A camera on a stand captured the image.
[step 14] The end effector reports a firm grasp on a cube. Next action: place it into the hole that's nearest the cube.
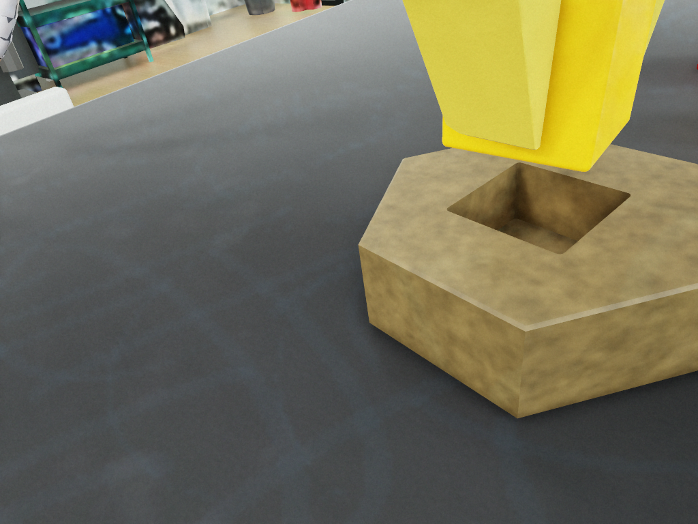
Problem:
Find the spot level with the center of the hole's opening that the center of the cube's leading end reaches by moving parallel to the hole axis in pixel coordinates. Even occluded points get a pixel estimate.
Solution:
(530, 209)
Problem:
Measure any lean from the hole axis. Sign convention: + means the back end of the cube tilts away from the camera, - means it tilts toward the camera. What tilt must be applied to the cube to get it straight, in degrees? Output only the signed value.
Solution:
-3
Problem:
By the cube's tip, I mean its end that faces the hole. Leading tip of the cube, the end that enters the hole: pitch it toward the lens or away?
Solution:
Away
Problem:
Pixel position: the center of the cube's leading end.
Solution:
(536, 134)
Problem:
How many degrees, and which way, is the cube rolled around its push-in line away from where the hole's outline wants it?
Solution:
12° counterclockwise.
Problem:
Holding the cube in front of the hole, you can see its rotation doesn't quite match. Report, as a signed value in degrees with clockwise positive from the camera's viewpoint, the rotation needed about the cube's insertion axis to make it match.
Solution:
+12 degrees
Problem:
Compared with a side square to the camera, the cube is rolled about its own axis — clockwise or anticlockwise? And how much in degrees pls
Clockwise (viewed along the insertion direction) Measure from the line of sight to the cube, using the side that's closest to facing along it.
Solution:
clockwise, 18°
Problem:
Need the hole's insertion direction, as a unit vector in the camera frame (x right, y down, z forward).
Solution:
[0.13, 0.80, 0.59]
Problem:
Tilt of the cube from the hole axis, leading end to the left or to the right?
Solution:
left
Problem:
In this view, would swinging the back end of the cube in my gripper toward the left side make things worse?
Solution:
No
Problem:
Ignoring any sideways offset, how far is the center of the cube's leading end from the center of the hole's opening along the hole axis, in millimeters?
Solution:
18.7 mm
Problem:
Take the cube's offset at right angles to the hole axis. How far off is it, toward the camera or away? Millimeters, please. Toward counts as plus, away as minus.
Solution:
+3.6 mm
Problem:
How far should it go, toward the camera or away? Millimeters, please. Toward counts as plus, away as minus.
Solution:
-3.6 mm
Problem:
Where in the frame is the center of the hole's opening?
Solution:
(536, 202)
